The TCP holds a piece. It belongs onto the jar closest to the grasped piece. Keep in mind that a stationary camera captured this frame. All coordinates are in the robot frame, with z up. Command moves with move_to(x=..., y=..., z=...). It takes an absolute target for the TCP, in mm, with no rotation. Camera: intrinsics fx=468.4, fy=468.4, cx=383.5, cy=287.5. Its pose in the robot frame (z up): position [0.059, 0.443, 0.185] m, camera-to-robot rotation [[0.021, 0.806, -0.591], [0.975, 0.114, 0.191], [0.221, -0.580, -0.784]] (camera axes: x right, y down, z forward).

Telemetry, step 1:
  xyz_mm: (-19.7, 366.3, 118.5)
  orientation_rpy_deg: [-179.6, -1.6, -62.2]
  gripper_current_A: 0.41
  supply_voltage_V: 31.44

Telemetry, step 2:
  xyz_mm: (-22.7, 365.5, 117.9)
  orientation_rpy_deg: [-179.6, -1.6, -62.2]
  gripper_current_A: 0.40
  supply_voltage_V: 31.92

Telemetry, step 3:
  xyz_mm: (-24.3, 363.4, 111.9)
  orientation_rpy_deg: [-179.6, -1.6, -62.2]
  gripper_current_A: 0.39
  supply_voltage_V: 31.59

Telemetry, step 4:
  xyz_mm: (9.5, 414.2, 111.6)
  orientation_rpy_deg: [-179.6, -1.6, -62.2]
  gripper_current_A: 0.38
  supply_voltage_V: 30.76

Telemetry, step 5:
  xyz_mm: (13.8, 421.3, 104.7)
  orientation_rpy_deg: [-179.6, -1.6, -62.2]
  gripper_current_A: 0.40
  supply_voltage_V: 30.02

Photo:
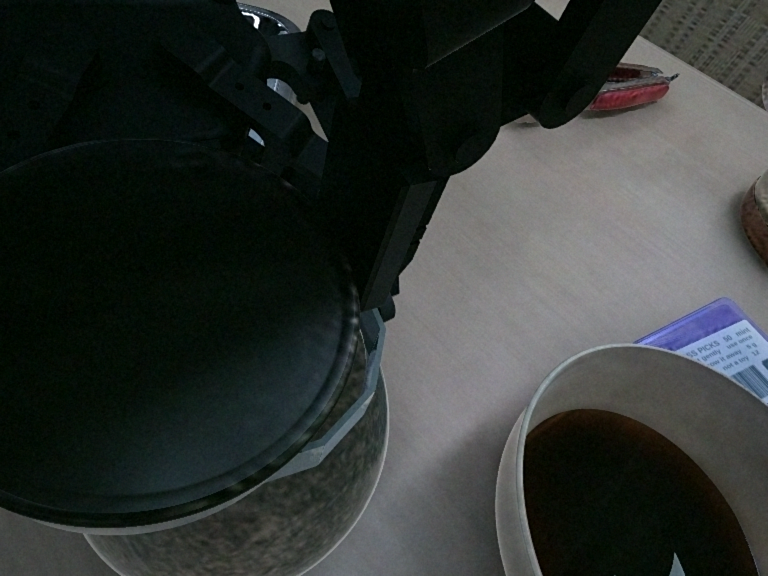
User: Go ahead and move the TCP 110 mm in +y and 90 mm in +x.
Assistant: move_to(x=103.8, y=531.3, z=104.7)

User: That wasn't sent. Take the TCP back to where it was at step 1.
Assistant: move_to(x=-19.7, y=366.3, z=118.5)

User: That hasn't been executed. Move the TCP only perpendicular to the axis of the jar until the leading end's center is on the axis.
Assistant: move_to(x=5.1, y=436.4, z=104.7)
